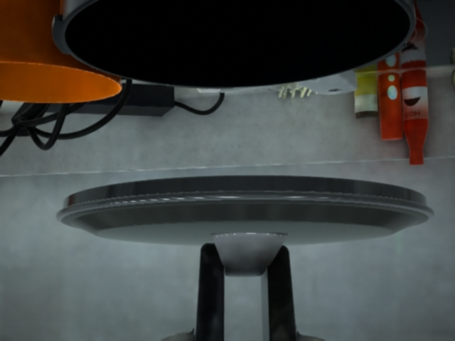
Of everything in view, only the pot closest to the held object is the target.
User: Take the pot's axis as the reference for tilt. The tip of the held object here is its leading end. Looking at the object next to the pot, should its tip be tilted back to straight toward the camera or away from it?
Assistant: Its tip should be tilted back toward the camera.

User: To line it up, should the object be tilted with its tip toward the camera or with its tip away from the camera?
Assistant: Tilt it 10° with its tip toward the camera.

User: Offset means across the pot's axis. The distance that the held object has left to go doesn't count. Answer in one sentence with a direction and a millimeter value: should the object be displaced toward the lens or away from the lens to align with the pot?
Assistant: It should be displaced 6.1 mm away from the lens.

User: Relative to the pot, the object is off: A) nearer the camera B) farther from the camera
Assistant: A

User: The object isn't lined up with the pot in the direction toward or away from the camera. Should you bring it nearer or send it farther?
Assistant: Farther
